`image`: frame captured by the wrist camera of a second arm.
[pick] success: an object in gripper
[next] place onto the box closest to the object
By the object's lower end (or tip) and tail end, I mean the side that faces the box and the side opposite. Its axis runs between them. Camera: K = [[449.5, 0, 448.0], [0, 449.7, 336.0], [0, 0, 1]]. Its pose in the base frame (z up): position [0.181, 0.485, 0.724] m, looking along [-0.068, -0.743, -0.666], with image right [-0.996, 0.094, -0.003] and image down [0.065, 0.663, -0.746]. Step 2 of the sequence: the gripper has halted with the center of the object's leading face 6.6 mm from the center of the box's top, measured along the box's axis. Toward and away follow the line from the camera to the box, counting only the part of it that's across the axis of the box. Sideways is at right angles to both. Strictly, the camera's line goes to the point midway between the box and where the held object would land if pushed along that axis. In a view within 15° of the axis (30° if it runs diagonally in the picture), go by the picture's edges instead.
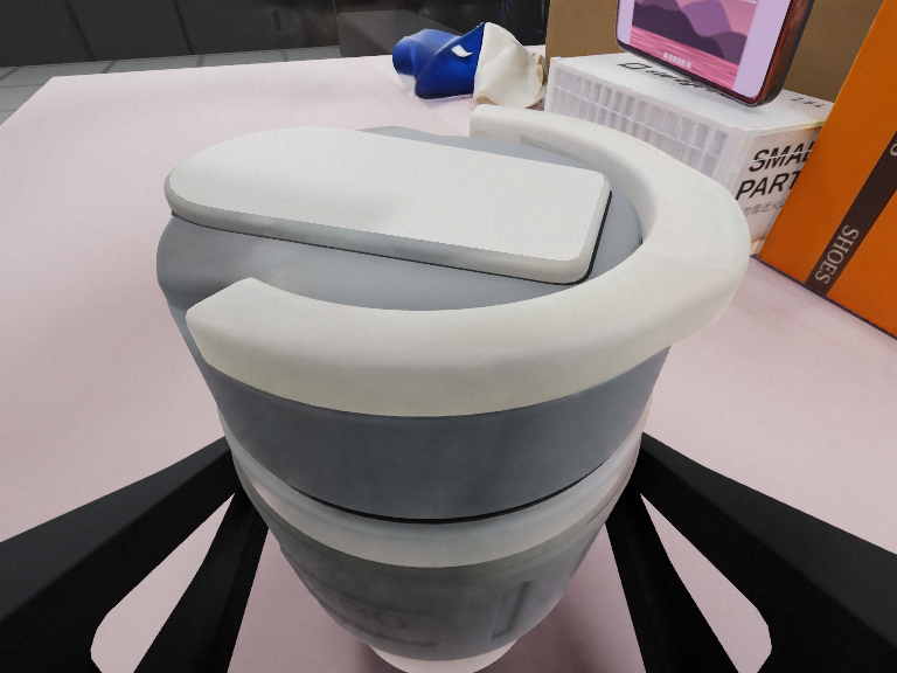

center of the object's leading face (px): (680, 73)
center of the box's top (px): (681, 80)
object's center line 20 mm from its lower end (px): (686, 41)
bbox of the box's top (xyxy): [550, 50, 869, 131]
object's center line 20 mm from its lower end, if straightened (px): (689, 40)
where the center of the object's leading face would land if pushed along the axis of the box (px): (676, 83)
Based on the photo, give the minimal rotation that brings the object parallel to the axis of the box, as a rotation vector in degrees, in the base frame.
[5, -9, 0]
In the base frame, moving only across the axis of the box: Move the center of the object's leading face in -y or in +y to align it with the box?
-y
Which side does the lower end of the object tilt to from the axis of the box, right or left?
right
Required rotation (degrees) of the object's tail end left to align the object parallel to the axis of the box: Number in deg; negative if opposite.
-5
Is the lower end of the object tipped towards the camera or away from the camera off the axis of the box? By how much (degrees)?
9 deg away
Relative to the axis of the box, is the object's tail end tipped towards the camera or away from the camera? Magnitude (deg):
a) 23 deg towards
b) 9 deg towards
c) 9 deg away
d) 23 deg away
b
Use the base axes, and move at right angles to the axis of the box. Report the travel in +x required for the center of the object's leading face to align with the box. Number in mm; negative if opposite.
-7.7
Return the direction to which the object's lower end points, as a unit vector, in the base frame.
[-0.16, -0.09, -0.98]
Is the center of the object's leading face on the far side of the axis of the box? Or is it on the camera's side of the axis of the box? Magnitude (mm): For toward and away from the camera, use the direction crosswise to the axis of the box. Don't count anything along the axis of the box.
Can't tell exactly from this view: probably between 18.0 mm to the camera's side and 2.0 mm to the camera's side. A closer look or another angle would help.
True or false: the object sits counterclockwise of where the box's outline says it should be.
False.
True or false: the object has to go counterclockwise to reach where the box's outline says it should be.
True.
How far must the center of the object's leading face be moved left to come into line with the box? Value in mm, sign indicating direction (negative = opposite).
-2.4
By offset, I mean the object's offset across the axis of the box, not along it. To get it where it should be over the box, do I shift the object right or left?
right
